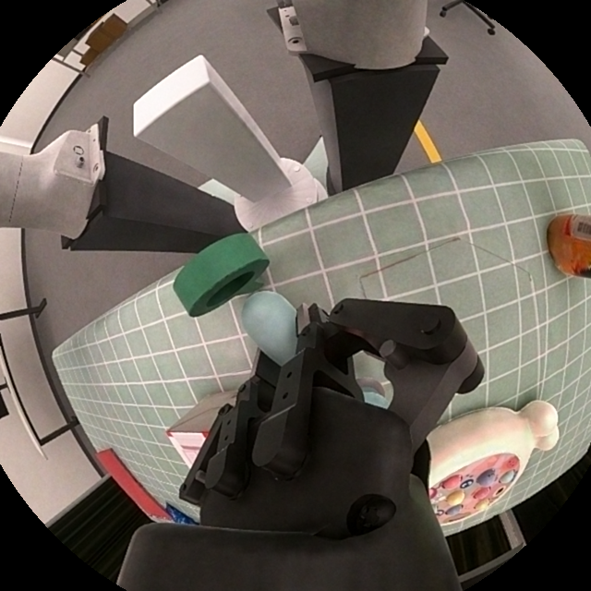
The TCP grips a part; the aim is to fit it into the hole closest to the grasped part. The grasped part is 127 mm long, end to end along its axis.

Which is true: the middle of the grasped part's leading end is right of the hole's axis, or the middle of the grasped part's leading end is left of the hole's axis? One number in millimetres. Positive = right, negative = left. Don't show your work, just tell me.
+6.7
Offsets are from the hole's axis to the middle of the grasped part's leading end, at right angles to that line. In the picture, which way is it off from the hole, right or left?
right
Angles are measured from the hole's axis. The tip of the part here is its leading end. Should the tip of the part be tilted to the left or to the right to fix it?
The tip should be tilted to the right.
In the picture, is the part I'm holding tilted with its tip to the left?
Yes
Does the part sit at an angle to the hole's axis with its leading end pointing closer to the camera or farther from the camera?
Farther
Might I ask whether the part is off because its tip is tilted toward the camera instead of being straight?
No
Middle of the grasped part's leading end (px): (249, 297)
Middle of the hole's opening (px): (230, 289)
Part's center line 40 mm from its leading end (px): (293, 346)
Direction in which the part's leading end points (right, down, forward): [-0.67, -0.74, 0.09]
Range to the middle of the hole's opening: 14.7 cm
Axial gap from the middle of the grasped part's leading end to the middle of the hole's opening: 11.0 mm
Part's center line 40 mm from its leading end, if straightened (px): (288, 350)
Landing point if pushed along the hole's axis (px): (239, 283)
